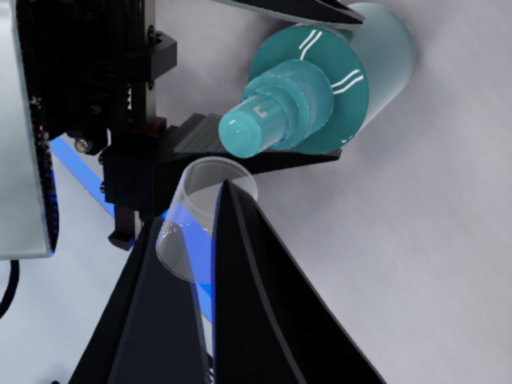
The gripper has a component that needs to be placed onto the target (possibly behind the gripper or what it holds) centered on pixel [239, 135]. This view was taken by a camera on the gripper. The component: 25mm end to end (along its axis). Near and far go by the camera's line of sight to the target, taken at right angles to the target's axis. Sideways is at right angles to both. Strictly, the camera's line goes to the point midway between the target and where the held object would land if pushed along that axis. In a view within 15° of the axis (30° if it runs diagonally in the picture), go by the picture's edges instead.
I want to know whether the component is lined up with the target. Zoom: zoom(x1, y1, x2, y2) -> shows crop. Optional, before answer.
zoom(90, 40, 330, 280)
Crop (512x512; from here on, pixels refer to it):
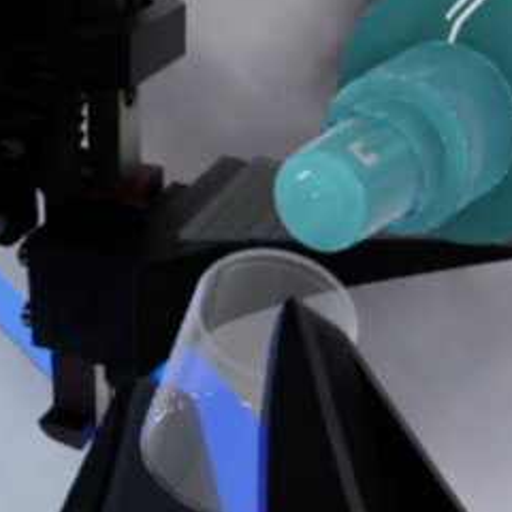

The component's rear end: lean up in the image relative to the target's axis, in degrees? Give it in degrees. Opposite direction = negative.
-20.7

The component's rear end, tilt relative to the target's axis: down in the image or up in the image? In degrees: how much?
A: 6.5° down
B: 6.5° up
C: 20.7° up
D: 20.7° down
D

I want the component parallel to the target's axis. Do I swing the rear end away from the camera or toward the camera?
away

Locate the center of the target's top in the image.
[318, 203]

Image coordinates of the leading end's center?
[275, 317]

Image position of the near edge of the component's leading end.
[332, 274]

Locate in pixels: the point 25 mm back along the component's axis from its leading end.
[226, 461]

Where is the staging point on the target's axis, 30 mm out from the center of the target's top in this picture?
[188, 288]

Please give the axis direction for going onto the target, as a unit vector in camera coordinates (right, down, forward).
[0.47, -0.41, 0.79]

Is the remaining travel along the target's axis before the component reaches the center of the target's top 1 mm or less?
no

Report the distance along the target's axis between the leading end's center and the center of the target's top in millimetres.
18.6 mm

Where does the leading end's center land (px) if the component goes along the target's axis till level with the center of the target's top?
[346, 262]

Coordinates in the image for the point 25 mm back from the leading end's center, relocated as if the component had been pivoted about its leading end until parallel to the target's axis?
[152, 411]
